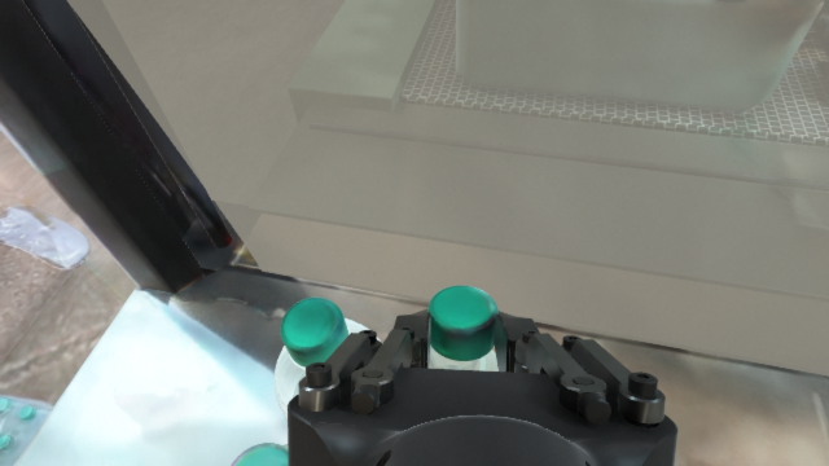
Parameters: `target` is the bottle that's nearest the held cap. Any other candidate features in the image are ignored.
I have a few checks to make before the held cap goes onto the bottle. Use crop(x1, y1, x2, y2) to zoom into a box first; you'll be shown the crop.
crop(390, 270, 530, 410)
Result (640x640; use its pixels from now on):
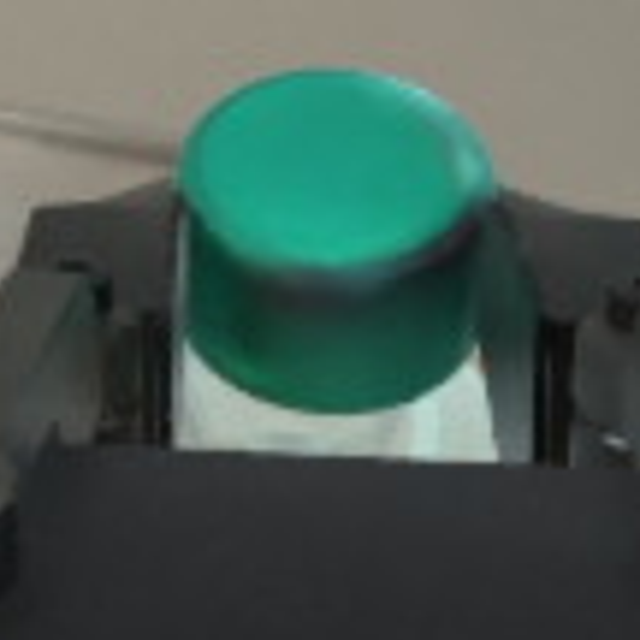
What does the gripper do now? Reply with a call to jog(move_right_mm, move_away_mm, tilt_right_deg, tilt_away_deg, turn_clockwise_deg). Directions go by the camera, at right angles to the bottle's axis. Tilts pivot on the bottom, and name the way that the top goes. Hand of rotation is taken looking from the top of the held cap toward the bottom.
jog(-3.9, -2.1, -1, -15, 0)
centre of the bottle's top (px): x=286, y=342
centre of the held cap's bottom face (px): x=327, y=295
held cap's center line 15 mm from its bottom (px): x=334, y=185
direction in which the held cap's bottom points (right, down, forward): [0.01, 0.81, 0.58]
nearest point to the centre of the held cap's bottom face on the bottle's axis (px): x=287, y=313
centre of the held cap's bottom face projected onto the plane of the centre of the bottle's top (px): x=326, y=324
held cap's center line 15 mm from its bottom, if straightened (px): x=330, y=218
